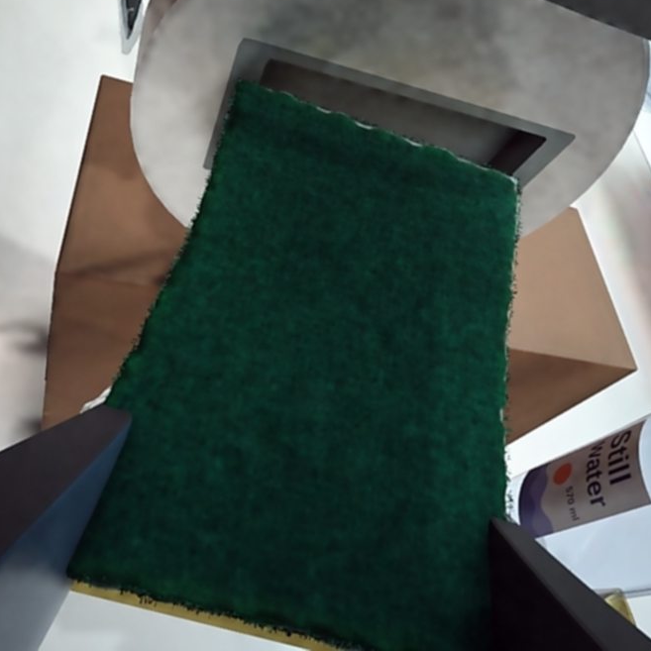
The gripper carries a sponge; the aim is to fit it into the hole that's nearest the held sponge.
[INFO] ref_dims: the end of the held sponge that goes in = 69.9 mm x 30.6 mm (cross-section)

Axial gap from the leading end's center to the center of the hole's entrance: 7.7 mm
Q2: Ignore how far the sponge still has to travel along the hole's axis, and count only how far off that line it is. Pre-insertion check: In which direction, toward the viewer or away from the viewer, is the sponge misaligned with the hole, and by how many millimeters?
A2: Toward the viewer, 4.7 mm
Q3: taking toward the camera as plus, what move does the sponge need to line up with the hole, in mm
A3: -4.7 mm
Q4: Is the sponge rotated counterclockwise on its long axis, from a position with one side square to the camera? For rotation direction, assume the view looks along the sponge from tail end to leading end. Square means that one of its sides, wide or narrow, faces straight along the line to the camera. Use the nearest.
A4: No
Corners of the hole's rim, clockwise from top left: (269, 56), (548, 137), (470, 219), (226, 165)
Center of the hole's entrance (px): (386, 151)
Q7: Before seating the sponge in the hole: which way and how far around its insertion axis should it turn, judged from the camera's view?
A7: clockwise 6°
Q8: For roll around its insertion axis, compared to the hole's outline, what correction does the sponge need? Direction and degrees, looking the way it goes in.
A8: Clockwise 6°
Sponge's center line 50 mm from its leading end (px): (324, 343)
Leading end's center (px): (362, 165)
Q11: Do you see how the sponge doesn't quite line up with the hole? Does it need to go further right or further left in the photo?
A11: It needs to go further right.
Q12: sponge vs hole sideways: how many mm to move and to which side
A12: 6.3 mm, right
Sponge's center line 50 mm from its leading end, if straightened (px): (386, 351)
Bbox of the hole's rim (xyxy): [226, 56, 548, 219]
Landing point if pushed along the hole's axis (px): (359, 142)
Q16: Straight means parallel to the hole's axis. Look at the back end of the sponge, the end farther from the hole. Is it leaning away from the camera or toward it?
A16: Toward it
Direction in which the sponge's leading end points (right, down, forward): [0.19, -0.80, 0.56]
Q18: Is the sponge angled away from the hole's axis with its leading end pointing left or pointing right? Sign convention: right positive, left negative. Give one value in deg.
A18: 14
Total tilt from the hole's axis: 15°
